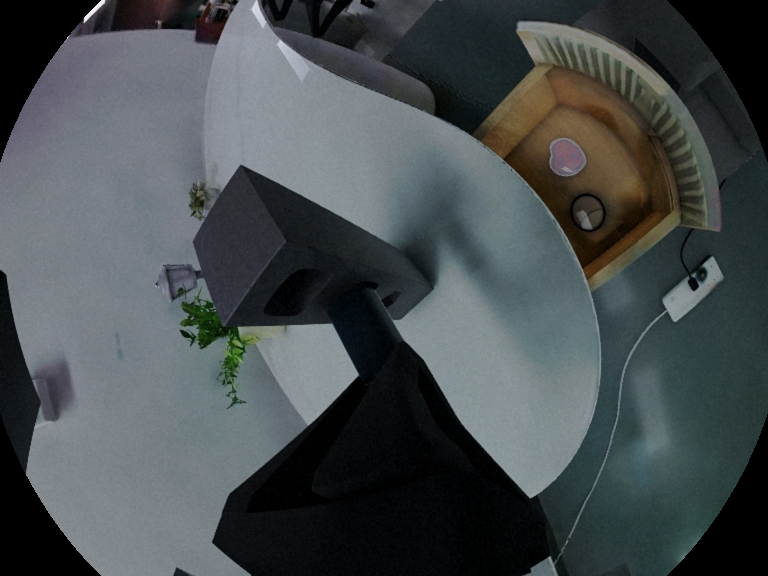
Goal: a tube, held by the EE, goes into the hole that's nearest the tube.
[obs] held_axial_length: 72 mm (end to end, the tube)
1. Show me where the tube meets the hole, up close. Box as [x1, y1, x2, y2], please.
[260, 260, 430, 430]
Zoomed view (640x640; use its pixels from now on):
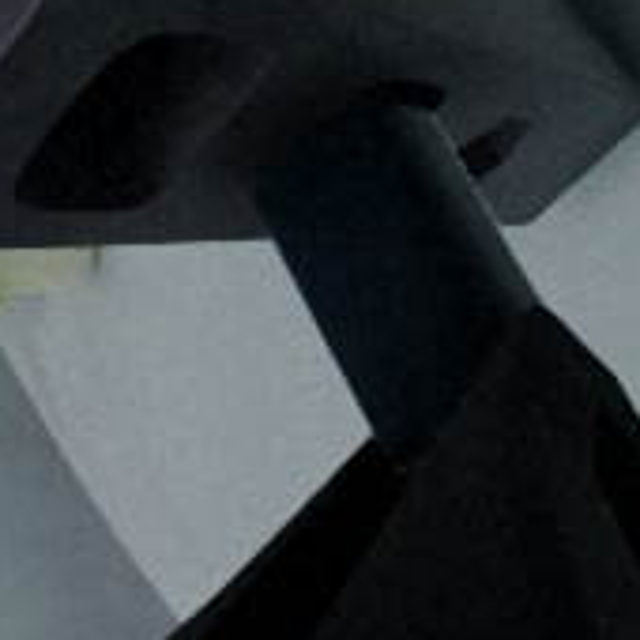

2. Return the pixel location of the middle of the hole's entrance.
(352, 148)

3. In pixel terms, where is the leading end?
(339, 154)

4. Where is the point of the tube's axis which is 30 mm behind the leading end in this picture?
(461, 376)

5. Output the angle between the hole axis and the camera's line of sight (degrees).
68.6°

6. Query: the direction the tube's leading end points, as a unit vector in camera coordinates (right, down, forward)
[-0.48, -0.81, 0.33]

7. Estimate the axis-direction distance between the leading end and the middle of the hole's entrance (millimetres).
3.2 mm

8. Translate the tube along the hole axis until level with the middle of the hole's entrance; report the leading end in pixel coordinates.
(324, 134)

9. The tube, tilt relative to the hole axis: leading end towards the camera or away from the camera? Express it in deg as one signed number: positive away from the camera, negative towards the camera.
-1.2

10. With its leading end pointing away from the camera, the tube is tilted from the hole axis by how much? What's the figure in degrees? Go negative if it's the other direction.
-1.2

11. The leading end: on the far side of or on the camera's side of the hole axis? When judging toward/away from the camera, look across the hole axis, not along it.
Camera's side

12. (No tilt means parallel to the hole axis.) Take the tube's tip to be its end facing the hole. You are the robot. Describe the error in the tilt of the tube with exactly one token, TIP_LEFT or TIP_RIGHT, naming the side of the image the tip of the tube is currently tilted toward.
TIP_RIGHT

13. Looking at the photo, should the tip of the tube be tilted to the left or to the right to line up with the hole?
To the left.

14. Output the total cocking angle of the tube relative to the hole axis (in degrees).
7.6°
